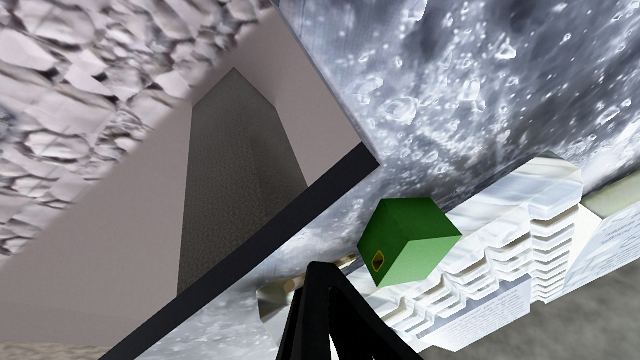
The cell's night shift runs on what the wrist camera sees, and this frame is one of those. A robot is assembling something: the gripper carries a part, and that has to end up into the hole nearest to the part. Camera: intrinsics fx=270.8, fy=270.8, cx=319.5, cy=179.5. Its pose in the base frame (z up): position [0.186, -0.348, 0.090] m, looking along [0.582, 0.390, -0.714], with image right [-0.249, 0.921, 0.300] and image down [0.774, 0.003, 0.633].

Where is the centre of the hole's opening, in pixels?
(377, 261)
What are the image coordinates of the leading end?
(350, 258)
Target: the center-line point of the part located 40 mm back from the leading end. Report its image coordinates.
(295, 283)
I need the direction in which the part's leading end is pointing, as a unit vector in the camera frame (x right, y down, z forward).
[0.70, -0.07, 0.71]
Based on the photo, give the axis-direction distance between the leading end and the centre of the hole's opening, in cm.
1.4 cm
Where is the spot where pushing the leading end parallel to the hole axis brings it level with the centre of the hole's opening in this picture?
(371, 256)
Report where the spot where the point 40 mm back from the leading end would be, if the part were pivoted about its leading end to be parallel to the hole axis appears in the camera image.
(280, 267)
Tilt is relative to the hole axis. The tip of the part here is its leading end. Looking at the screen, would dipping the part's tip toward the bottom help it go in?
Yes
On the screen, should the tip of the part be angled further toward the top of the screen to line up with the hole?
No
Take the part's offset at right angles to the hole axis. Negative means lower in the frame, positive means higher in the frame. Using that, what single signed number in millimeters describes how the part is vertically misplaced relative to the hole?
+3 mm
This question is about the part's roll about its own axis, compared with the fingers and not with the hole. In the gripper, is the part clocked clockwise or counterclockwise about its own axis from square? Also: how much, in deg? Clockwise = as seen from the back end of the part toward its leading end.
clockwise, 6°
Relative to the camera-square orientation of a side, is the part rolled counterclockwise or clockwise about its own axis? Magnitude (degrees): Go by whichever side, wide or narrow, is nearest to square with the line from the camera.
counterclockwise, 12°
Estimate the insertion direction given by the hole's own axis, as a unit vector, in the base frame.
[0.00, 1.00, 0.00]
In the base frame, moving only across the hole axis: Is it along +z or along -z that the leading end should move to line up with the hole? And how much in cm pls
+z, 0.6 cm
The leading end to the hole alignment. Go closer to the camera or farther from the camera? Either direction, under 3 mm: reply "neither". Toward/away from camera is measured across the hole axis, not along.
closer
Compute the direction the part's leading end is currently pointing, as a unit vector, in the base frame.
[0.18, 0.92, -0.34]
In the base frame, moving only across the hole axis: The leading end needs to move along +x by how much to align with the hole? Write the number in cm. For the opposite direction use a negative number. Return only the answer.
-0.3
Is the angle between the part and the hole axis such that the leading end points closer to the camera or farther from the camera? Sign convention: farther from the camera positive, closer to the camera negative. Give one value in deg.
+20
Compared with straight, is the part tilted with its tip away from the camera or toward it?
It's tilted with its tip away from the camera.
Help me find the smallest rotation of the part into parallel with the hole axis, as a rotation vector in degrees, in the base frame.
[20, 0, 11]
